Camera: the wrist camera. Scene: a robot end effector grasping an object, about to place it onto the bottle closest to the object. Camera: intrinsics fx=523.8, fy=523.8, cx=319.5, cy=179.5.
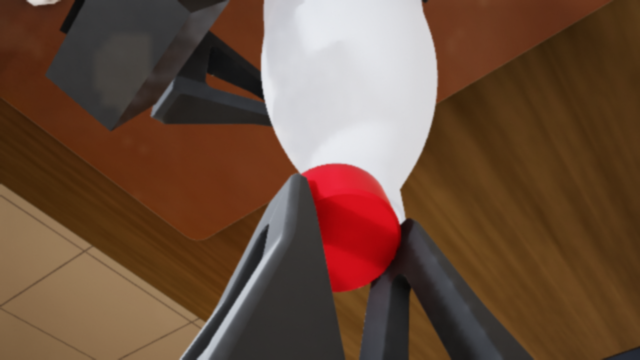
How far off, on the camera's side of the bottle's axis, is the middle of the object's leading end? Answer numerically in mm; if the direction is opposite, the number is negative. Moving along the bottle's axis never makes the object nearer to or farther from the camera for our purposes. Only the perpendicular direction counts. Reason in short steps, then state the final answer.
Leading end at (332, 214), bottle at (364, 224)
Gap along the axis ≈ 7.1 mm
Pushed straight on, it lands at (331, 197)
Its miss has a component of 29.4 px towards the camera
Scale that way ≈ 2.52 px/mm
Offset = 29.4 / 2.52 = 11.7 mm
Final answer: +11.7
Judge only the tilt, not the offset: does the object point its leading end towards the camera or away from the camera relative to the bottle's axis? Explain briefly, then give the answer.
If it were straight, the object would be seen about 43° from end-on
It's seen about 31° from end-on
Its tail end leans 43 - 31 = 12° towards the camera, so its leading end points away from the camera
Final answer: Away
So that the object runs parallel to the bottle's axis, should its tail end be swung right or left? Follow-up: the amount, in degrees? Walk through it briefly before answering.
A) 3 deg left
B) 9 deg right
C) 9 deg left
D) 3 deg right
Leading end at (332, 214)
10 mm back along its center line: (338, 233)
If it were straight, that would be at (333, 240)
The difference has a component of 5.7 px right
At about 3.87 px/mm, that's 5.7 / 3.87 = 1.5 mm
Its tail end leans asin(1.5 / 10) = 9° that way, so its leading end points left
Final answer: C
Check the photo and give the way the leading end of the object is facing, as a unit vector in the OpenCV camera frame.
[-0.14, -0.44, 0.89]
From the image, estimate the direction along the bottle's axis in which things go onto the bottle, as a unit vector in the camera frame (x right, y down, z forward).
[-0.01, -0.63, 0.77]
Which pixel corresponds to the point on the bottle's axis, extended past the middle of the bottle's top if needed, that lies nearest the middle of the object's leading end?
(366, 241)
